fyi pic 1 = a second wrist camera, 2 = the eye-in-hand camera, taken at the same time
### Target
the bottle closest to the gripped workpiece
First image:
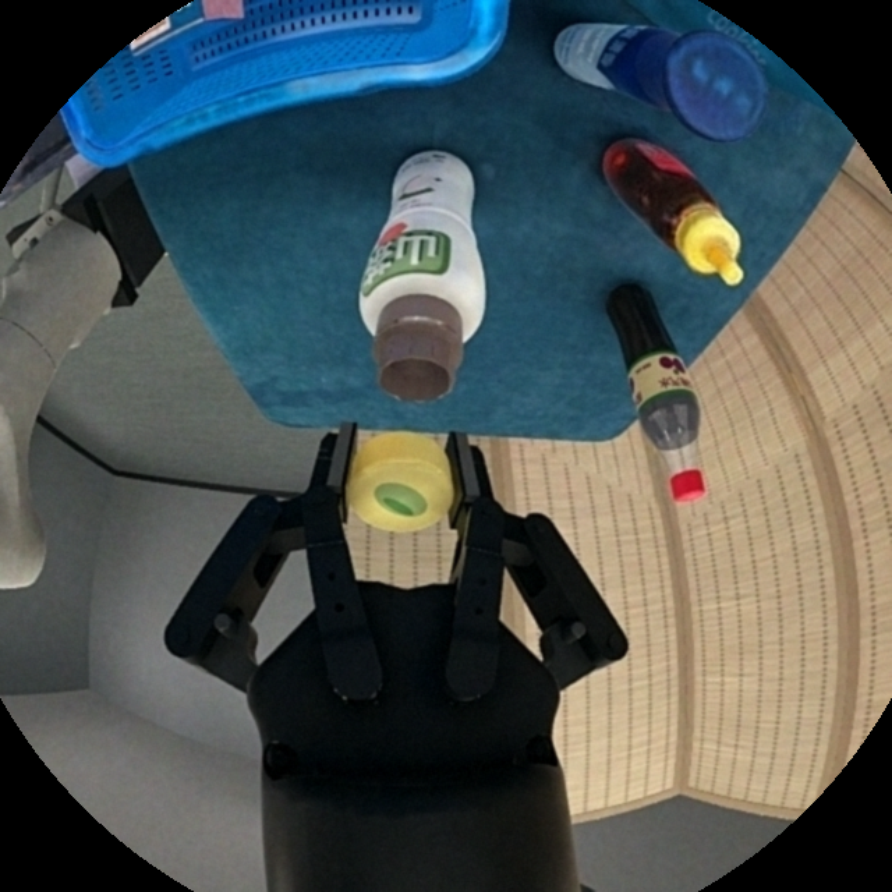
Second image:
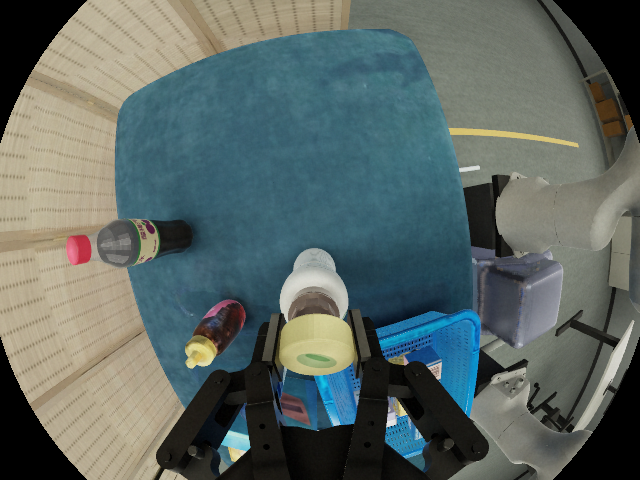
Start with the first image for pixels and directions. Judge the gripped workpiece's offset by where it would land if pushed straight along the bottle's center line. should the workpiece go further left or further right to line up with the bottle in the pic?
further right
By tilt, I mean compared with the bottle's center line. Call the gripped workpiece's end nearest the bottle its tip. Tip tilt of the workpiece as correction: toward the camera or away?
As correction, the tip should be tilted 27.1° toward the camera.
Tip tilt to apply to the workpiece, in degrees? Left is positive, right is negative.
-3.0°
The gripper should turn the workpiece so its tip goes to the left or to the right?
So the tip goes to the right.
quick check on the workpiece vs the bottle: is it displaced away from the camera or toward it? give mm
away from the camera, 11.5 mm
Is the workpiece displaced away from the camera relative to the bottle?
Yes
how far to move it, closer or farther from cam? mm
closer, 11.5 mm
